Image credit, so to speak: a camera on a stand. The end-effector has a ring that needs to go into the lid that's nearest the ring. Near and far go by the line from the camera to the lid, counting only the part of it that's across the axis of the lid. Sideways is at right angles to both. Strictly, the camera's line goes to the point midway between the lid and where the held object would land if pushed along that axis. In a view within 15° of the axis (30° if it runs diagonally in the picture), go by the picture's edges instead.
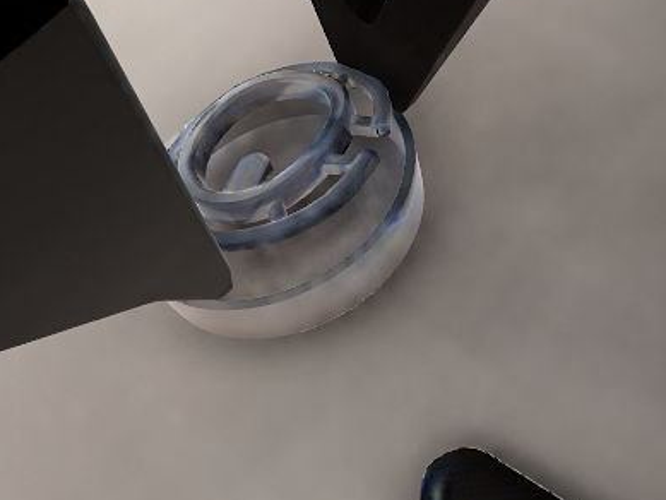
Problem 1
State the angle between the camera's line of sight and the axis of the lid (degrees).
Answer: 49°

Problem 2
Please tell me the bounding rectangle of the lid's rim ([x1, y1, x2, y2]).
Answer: [133, 82, 406, 300]

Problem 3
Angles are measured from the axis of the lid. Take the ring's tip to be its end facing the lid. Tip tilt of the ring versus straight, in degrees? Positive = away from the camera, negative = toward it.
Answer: -6°

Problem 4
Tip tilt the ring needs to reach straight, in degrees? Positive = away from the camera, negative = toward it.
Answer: +6°

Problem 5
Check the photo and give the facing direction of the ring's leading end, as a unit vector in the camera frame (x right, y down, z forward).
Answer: [0.33, 0.60, 0.73]

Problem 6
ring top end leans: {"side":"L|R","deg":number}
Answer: {"side":"L","deg":3}

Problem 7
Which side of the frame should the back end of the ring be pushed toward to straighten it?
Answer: Right

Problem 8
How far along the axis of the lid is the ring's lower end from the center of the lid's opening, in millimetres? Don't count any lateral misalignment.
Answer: 3.8 mm

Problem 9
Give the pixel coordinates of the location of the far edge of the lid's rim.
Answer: (226, 103)

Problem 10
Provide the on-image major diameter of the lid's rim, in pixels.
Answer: 287 px

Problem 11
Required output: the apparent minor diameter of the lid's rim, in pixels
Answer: 193 px

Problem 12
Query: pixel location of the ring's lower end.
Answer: (277, 151)

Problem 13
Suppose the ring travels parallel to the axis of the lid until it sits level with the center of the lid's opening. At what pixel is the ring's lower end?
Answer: (286, 168)

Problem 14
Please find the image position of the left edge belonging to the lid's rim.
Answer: (136, 245)

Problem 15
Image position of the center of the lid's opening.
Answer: (265, 179)
